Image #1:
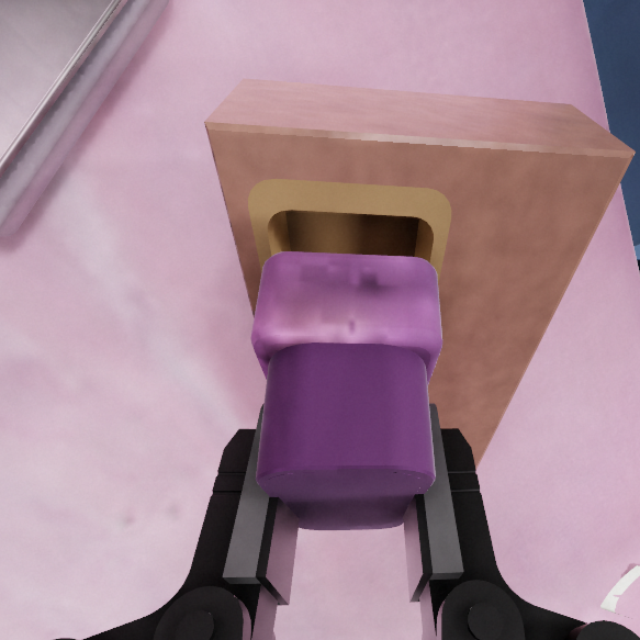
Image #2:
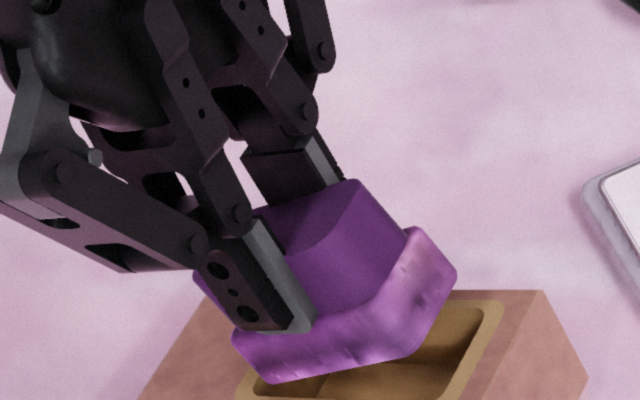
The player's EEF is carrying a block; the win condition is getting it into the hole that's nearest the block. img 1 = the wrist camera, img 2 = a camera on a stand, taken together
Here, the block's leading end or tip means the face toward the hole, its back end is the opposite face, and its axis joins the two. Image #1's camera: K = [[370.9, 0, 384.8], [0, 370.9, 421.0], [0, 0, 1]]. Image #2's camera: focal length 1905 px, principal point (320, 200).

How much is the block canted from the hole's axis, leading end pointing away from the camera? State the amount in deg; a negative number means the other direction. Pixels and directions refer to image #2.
-10
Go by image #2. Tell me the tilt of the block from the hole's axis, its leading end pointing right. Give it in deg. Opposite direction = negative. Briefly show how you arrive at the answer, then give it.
Leading end at (362, 331)
30 mm back along its center line: (295, 257)
If it were straight, that would be at (315, 253)
The difference has a component of 18.7 px left
At about 3.69 px/mm, that's 18.7 / 3.69 = 5.1 mm
Its back end leans asin(5.1 / 30) = 10° that way, so its leading end points right
Answer: 10
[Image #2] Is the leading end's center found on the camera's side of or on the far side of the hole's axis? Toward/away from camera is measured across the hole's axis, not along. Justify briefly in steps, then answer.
Image #2: leading end at (362, 331), hole at (366, 352)
Image #1: leading end at (352, 351), hole at (352, 340)
Let g be the gap along the axis, d the offset away from image #2's camera, and s the offset to the right in image #2
s ≈ 2.2 mm
In image #2 it looks 5.6 mm out along the axis: 0.81 g + 0.59 d = 5.6
In image #1 it looks 0.1 mm across the axis (right is positive): -0.66 d - 0.75 s = 0.1
Solving: g = 8.8 mm, d = -2.7 mm
Answer: camera's side
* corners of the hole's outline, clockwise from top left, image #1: (263, 208), (437, 217), (403, 416), (300, 415)
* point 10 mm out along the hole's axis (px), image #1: (351, 364)
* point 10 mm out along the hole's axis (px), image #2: (351, 327)
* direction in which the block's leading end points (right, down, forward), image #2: [0.62, 0.70, 0.36]
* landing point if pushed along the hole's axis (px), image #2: (375, 353)
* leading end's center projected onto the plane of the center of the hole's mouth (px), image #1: (352, 330)
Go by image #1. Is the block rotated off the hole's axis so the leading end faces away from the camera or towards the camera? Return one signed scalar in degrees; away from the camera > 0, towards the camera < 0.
-14
